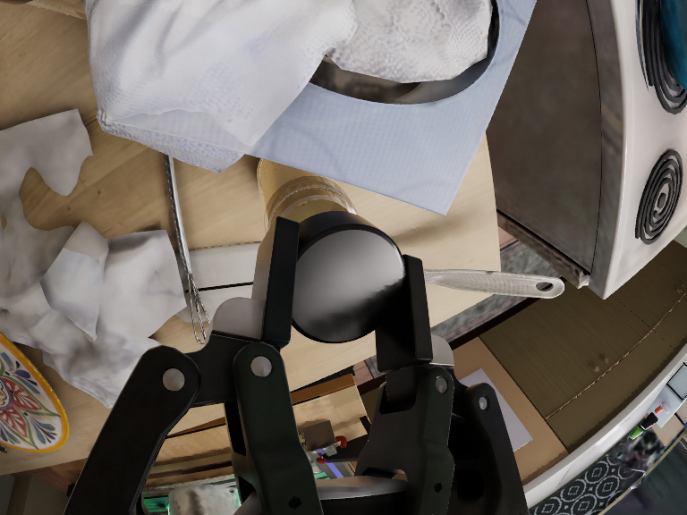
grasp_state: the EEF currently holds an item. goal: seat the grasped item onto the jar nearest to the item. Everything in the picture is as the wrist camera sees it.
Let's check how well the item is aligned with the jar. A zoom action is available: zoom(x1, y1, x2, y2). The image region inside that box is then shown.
zoom(210, 180, 420, 390)
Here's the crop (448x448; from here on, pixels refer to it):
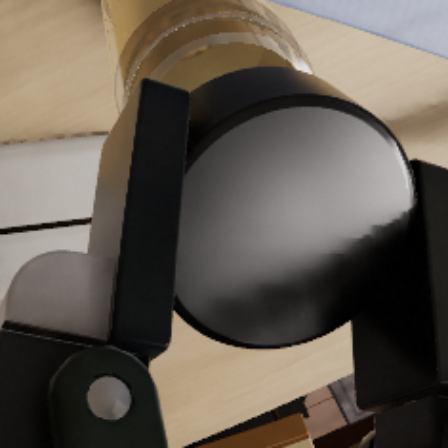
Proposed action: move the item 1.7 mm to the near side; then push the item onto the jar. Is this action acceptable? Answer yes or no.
No. Tilt the item's rear end 7 degrees left and 6 degrees to the far side, pivoting on its leading end. Then make that move, and push it straight on.
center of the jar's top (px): (229, 124)
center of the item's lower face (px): (258, 191)
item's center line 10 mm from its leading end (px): (279, 216)
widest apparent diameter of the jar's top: 195 px
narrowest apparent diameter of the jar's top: 168 px
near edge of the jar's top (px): (191, 41)
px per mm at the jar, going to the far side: 4.7
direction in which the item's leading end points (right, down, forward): [-0.34, -0.35, 0.87]
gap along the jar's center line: 21.4 mm
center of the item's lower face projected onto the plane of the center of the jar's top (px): (231, 132)
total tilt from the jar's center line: 9 degrees
